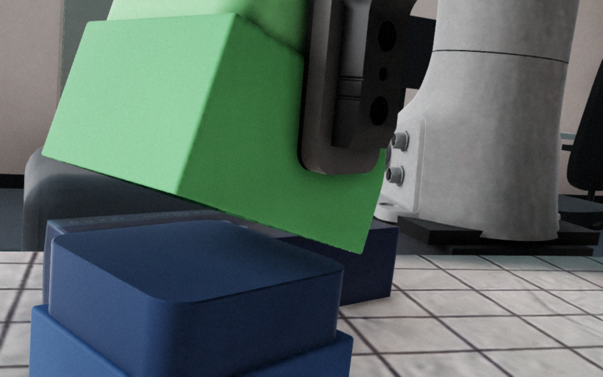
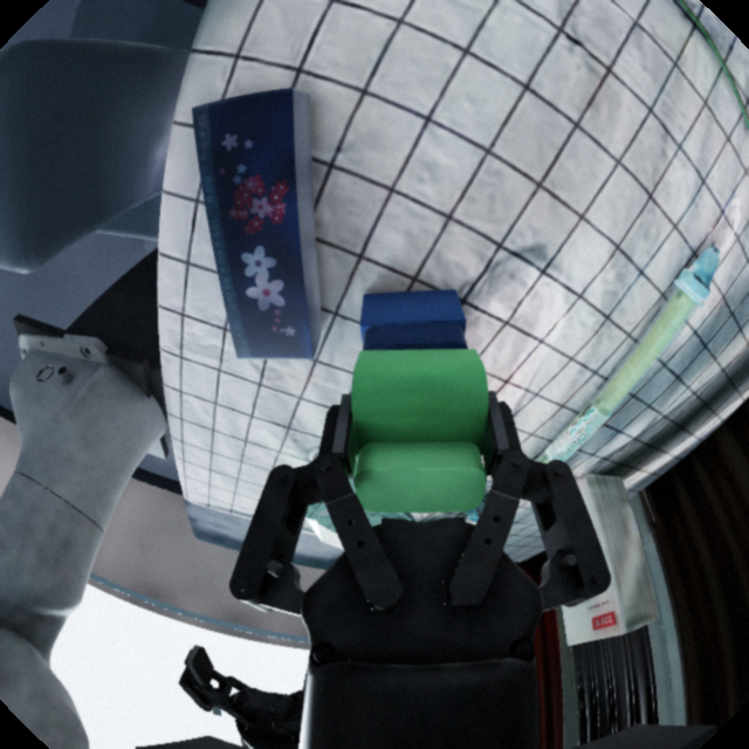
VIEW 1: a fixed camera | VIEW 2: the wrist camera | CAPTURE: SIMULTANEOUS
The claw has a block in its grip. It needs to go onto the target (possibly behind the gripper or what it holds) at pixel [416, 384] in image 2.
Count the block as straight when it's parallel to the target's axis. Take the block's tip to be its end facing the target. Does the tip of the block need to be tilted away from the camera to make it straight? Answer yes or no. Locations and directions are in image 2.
no
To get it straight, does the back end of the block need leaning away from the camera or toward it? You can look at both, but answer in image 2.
Away from the camera
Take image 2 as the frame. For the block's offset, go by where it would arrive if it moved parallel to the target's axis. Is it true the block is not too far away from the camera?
No
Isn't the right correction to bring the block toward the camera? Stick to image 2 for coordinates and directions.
Yes
